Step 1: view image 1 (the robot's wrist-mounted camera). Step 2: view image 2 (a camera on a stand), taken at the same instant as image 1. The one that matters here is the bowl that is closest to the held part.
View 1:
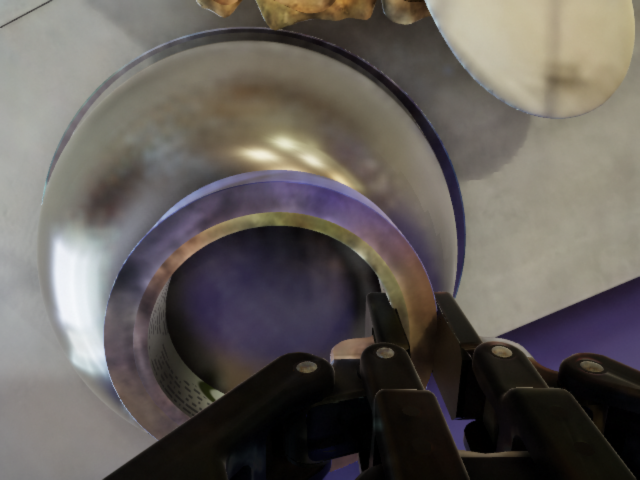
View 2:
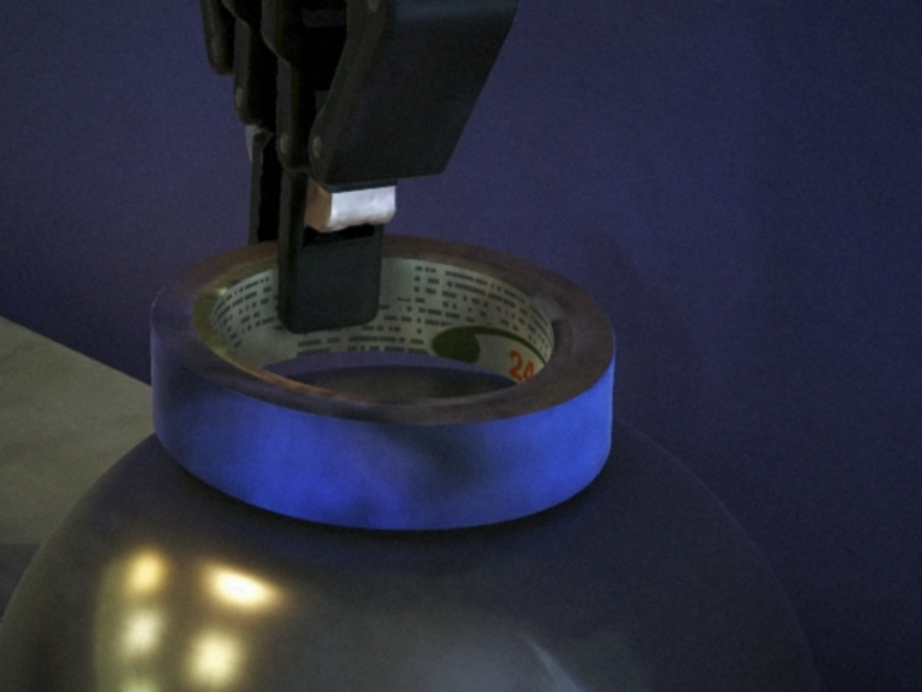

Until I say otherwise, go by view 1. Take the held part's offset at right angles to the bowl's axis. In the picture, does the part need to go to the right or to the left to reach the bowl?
It needs to go to the left.
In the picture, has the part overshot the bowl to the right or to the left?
It has overshot to the right.
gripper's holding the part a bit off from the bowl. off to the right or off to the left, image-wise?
to the right
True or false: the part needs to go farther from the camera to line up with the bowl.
True
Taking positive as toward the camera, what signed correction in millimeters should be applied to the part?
-6.1 mm
